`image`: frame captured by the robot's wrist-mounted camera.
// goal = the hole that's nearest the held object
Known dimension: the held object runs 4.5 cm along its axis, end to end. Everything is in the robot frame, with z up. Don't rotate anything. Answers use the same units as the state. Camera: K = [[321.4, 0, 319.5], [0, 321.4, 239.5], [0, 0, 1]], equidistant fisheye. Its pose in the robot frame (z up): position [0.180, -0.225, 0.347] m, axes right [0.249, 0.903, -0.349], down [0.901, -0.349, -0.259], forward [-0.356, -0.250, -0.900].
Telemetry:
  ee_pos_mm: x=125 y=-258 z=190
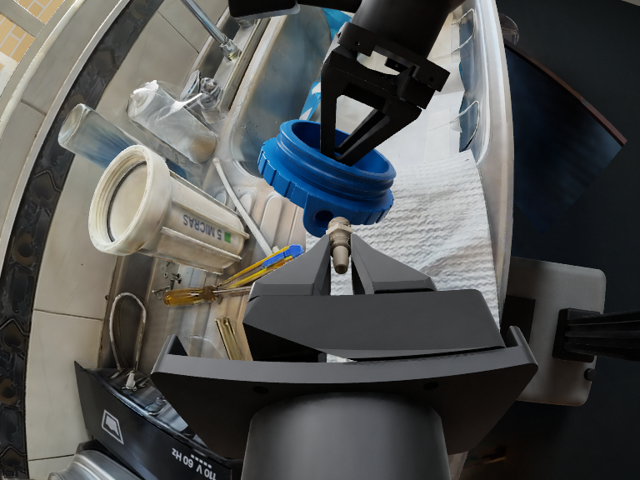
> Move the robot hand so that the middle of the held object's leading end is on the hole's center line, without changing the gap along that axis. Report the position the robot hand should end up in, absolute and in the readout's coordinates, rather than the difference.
x=127 y=-269 z=188
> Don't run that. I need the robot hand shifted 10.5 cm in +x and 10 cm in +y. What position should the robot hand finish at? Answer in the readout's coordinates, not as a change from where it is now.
x=230 y=-158 z=190
